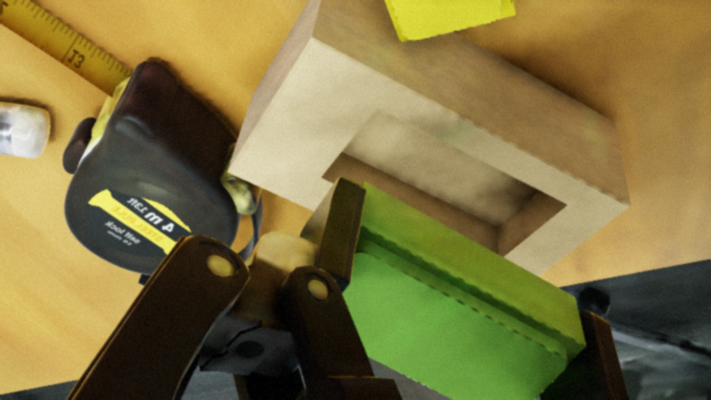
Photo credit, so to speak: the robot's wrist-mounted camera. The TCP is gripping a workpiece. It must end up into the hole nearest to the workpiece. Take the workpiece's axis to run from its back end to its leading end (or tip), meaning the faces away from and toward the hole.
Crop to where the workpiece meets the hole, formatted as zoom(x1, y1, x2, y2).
zoom(230, 10, 620, 400)
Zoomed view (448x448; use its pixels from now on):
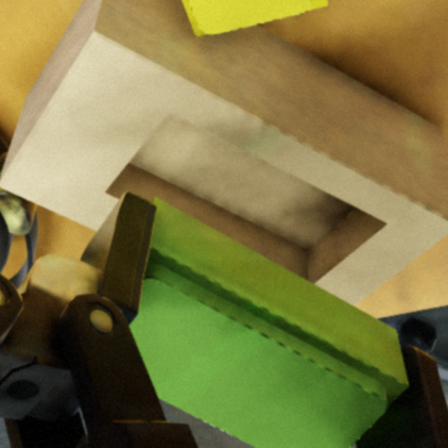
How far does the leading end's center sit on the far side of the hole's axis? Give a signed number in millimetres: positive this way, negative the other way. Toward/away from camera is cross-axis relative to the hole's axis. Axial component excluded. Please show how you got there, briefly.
Leading end at (239, 312), hole at (245, 207)
Gap along the axis ≈ 33.3 mm
Pushed straight in, it lands at (243, 208)
Its miss has a component of 0.6 px farther from the camera
Scale that way ≈ 2.76 px/mm
Offset = 0.6 / 2.76 = 0.2 mm
=> 0.2
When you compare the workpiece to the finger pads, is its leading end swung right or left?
right
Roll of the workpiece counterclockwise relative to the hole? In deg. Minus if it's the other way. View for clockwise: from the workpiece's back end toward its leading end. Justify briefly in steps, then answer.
Across its leading end, its midline runs from (118, 247) to (354, 373)
Matched to the hole, that would run from (119, 244) to (352, 376)
So it's rolled about 2° counterclockwise
=> 2
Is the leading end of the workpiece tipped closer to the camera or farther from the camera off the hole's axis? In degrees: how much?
16° farther
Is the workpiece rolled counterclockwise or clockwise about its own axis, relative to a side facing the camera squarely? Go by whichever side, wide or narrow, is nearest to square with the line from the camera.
clockwise
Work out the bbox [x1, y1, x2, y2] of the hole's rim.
[104, 110, 387, 288]
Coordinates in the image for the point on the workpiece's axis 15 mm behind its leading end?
(238, 354)
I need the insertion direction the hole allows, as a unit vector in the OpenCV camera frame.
[0.11, -0.72, 0.68]
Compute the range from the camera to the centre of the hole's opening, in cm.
22.1 cm
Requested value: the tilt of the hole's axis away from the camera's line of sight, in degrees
45
